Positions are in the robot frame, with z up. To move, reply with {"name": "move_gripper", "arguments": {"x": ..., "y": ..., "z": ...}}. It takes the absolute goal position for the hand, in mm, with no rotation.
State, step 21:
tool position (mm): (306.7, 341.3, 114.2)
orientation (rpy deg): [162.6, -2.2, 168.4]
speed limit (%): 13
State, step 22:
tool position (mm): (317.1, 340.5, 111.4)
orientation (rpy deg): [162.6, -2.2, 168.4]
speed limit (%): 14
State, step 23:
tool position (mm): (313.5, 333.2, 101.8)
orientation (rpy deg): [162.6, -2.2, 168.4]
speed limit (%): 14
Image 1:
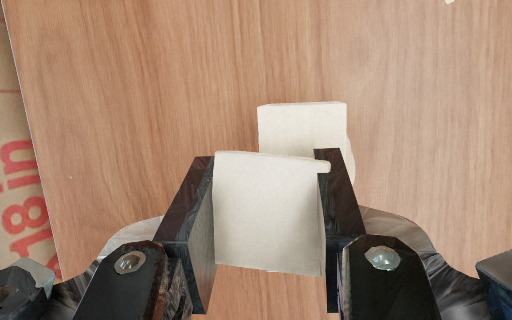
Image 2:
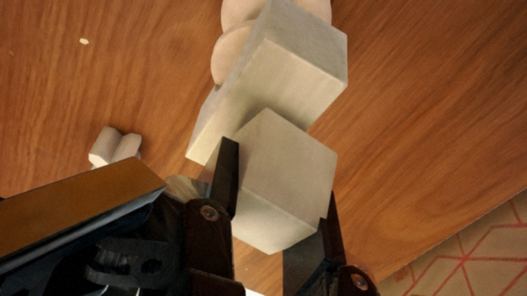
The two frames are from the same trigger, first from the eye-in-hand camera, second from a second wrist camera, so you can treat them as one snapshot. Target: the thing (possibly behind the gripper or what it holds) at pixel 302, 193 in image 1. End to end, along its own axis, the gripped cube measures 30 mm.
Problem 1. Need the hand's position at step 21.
(306.7, 341.3, 114.2)
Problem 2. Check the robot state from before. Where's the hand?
(313.5, 333.2, 101.8)
